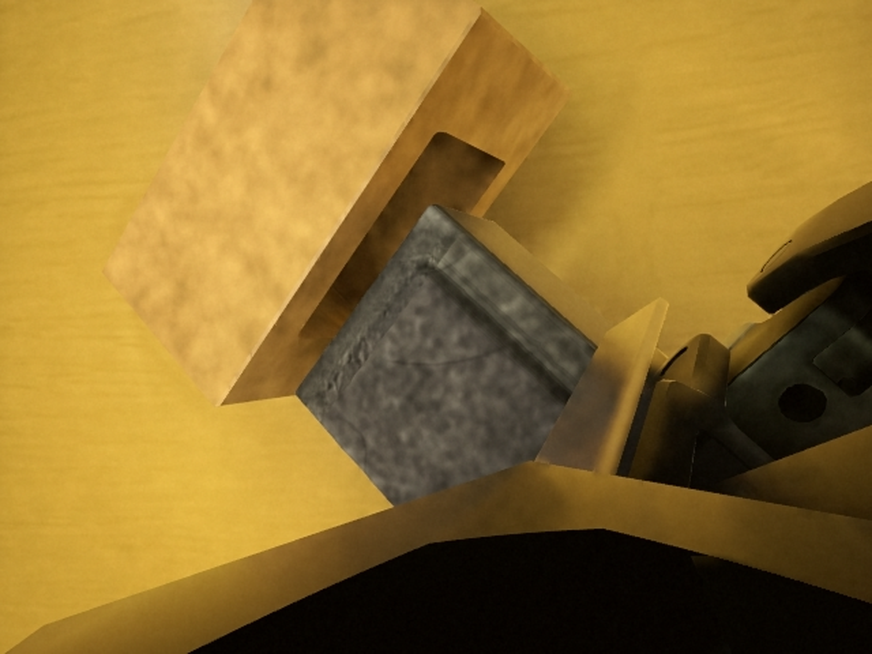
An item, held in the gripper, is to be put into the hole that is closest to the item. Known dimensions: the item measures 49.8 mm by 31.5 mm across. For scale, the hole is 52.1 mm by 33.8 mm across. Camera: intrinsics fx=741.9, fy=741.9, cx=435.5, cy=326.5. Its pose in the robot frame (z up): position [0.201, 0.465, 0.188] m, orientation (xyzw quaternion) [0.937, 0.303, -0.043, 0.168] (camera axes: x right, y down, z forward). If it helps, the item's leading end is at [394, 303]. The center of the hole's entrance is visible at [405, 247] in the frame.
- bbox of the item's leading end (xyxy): [288, 199, 493, 393]
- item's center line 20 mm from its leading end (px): [458, 366]
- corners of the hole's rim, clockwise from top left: [438, 128], [506, 162], [380, 336], [294, 339]
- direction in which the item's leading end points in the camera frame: [-0.67, -0.66, 0.34]
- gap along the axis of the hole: 7 mm
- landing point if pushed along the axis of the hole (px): [372, 282]
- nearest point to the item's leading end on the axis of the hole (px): [427, 268]

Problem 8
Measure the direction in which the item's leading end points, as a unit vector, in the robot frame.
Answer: [-0.92, 0.01, -0.39]

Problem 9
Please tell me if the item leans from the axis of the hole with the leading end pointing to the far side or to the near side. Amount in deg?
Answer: 0 degrees

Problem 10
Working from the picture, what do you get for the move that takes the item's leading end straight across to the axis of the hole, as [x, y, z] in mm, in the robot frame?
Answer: [1.3, 9.8, -3.1]

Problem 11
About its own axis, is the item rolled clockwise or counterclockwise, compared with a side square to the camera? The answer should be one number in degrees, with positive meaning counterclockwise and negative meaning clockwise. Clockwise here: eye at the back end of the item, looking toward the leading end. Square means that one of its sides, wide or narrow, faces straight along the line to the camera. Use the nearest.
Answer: 20

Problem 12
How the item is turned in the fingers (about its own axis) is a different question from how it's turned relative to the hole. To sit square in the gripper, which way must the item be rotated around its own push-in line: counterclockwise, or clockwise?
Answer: It must be rotated clockwise, by 8 degrees.

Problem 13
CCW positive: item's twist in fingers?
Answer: +8°

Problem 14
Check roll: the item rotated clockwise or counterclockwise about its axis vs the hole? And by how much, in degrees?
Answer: 0 degrees

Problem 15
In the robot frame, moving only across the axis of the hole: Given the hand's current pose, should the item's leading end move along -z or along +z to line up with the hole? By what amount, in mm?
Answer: 3 mm -z

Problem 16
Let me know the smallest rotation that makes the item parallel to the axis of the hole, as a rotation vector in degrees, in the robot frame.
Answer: [0, 0, 0]
